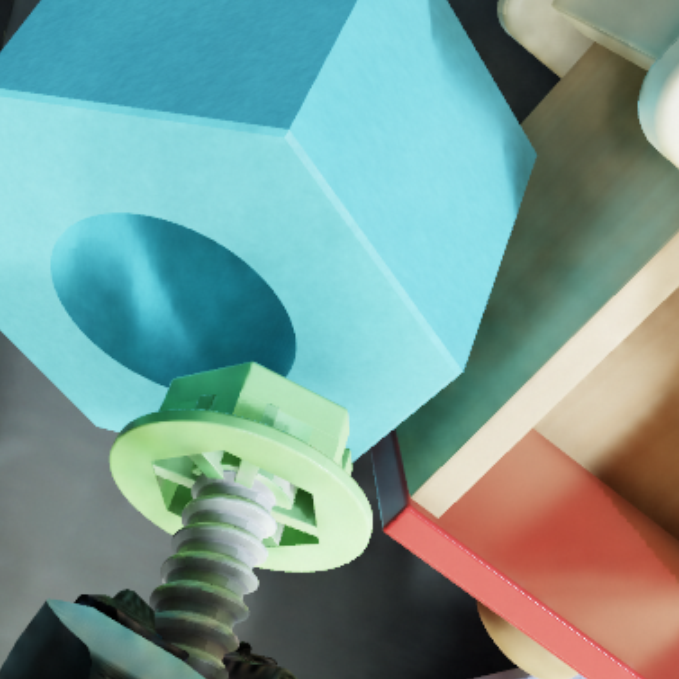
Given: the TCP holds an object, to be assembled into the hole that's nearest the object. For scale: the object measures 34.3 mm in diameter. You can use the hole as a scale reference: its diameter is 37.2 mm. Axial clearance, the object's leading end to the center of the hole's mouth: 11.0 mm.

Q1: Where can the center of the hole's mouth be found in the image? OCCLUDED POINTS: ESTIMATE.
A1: (170, 313)

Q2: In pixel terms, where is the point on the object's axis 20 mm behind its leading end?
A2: (218, 552)

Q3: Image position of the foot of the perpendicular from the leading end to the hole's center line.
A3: (138, 371)

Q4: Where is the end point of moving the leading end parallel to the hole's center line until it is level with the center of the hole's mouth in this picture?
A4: (291, 360)

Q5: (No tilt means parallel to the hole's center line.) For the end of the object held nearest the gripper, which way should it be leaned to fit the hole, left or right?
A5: left

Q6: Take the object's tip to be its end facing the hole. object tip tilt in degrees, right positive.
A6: -4.1
